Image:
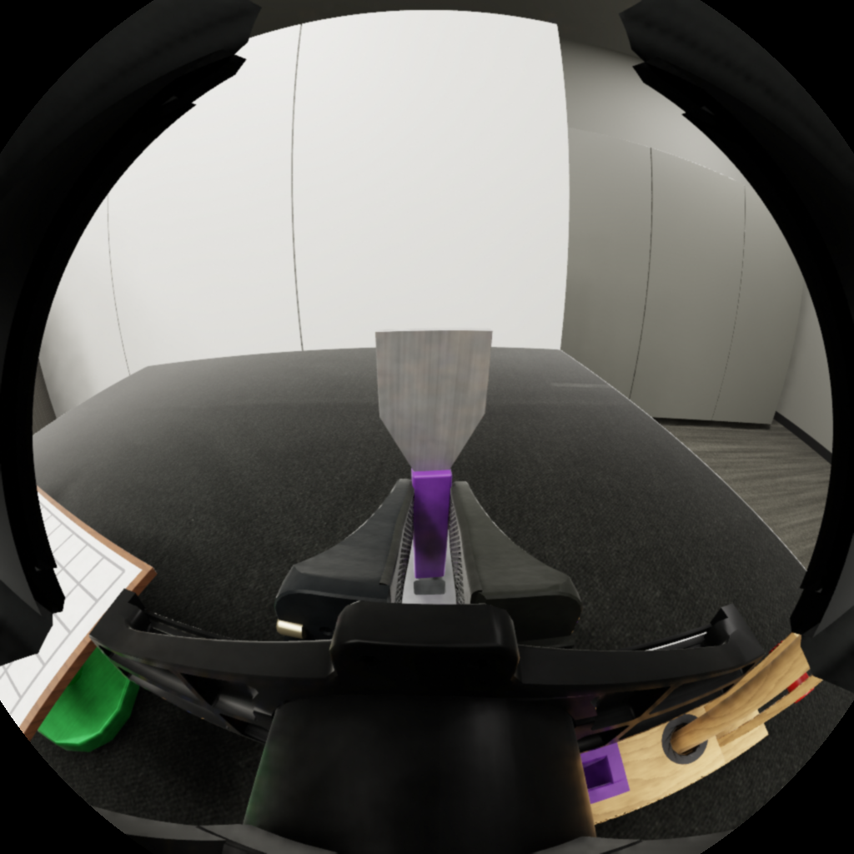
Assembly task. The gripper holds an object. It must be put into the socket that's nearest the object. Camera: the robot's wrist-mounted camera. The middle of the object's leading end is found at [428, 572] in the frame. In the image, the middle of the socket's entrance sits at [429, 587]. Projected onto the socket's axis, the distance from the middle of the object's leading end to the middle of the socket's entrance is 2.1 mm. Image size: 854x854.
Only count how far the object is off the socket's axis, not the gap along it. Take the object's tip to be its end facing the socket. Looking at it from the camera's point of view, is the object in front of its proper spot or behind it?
behind
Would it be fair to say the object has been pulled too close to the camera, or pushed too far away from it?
pushed
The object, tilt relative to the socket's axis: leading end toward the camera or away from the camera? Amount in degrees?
4° away
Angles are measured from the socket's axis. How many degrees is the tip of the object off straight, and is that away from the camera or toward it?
4°, away from the camera
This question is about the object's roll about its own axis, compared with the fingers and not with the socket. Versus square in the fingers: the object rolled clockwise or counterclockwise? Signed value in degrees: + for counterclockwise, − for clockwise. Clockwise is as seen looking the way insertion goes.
7
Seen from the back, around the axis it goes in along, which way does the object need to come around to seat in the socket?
Clockwise
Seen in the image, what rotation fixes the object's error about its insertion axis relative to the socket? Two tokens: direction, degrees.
clockwise 4
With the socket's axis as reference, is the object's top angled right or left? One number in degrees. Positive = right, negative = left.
1
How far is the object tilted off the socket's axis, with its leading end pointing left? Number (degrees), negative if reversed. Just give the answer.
1
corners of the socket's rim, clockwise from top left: [413, 580], [444, 579], [446, 594], [413, 594]
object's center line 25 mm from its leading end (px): [429, 538]
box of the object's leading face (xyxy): [413, 564, 444, 579]
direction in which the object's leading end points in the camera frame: [-0.01, 0.86, 0.51]
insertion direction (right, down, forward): [0.01, 0.89, 0.45]
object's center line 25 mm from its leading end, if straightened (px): [428, 535]
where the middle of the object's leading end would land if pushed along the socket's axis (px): [428, 574]
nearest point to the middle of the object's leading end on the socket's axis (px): [429, 584]
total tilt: 4°
